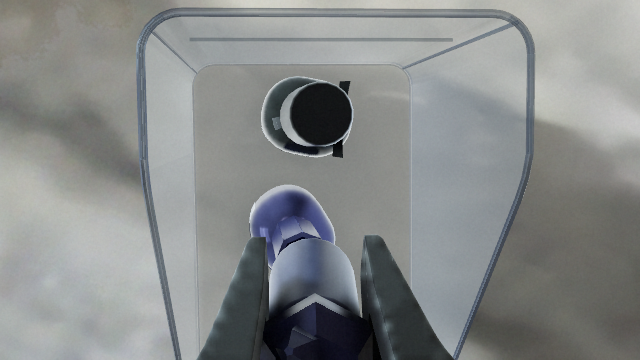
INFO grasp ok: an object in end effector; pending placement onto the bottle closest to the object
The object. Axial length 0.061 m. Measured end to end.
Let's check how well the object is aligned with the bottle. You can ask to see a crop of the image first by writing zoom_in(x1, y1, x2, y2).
zoom_in(190, 130, 420, 360)
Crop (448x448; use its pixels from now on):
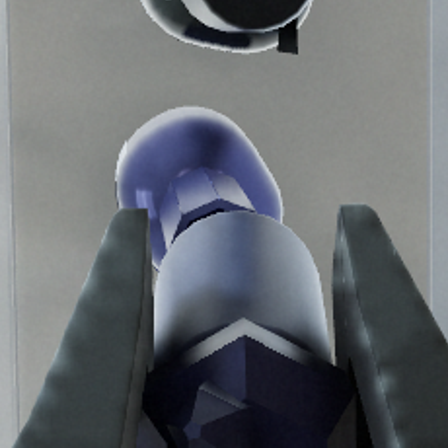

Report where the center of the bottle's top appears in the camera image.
[220, 250]

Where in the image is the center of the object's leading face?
[237, 288]

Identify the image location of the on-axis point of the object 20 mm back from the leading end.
[240, 343]

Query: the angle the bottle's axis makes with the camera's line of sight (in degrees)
11

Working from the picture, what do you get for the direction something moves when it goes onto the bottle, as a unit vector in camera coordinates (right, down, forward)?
[-0.09, -0.07, 0.99]

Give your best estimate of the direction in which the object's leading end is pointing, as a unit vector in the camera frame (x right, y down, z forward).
[-0.03, -0.17, 0.99]

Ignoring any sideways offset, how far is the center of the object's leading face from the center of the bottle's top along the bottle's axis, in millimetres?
Unclear when looking along the axis: roughly 26 to 48 mm. A look from the side would help.

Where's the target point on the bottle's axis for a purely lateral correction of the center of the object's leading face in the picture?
[239, 302]

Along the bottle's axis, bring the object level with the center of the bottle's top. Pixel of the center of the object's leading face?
[219, 238]

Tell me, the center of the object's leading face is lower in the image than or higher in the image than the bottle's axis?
Higher

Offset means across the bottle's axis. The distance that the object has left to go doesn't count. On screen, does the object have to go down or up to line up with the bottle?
Down

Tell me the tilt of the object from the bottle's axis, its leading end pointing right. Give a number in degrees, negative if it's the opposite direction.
4

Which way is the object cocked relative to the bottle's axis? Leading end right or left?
Right

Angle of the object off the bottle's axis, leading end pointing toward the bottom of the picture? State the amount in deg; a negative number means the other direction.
-5

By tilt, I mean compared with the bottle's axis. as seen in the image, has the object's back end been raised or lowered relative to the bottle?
it's been lowered.
